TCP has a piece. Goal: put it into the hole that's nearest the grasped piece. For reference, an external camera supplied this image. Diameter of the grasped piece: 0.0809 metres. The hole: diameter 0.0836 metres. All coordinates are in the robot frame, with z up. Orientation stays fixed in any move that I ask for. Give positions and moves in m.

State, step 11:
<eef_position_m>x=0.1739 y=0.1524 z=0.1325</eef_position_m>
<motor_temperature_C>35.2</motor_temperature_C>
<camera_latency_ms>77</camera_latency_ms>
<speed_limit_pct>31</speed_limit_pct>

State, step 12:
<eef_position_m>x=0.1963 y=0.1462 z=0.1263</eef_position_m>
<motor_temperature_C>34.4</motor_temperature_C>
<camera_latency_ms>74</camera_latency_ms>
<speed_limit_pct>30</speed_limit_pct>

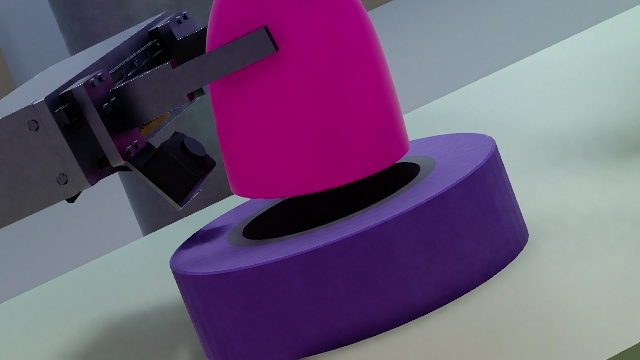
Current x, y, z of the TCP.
x=0.1963 y=0.1462 z=0.1263
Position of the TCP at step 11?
x=0.1739 y=0.1524 z=0.1325
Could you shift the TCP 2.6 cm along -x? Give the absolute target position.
x=0.1703 y=0.1462 z=0.1263
